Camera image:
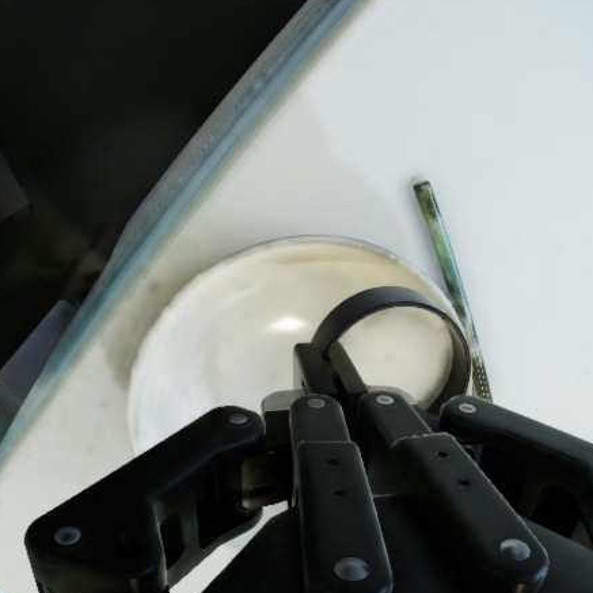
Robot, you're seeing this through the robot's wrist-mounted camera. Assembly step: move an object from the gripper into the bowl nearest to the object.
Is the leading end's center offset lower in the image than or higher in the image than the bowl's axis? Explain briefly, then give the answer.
Leading end at [381, 360], bowl at [307, 418]
Gap along the axis ≈ 33.5 mm
Pushed straight in, it lands at [348, 329]
Its miss has a component of 87.2 px up in the image
Scale that way ≈ 2.48 px/mm
Offset = 87.2 / 2.48 = 35.2 mm
So: Higher

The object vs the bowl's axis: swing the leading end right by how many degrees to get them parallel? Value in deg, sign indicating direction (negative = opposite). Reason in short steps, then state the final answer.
Leading end at [381, 360]
10 mm back along its center line: [392, 374]
If it were straight, that would be at [393, 371]
The difference has a component of 1.5 px left
At about 3.0 px/mm, that's 1.5 / 3.0 = 0.5 mm
Its tail end leans asin(0.5 / 10) = 3° that way, so its leading end points right
So: -3

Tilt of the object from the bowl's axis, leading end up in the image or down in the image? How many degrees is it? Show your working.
Leading end at [381, 360]
10 mm back along its center line: [392, 374]
If it were straight, that would be at [393, 371]
The difference has a component of 3.0 px down in the image
At about 3.11 px/mm, that's 3.0 / 3.11 = 1.0 mm
Its tail end leans asin(1.0 / 10) = 6° that way, so its leading end points up in the image
So: Up, 6°
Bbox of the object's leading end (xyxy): [305, 285, 452, 428]
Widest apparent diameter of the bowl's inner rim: 338 px
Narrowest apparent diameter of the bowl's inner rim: 299 px
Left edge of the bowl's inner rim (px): [131, 426]
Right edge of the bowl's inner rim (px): [460, 407]
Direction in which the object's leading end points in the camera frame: [-0.05, -0.40, 0.91]
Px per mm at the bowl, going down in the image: 2.3
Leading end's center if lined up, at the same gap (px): [332, 461]
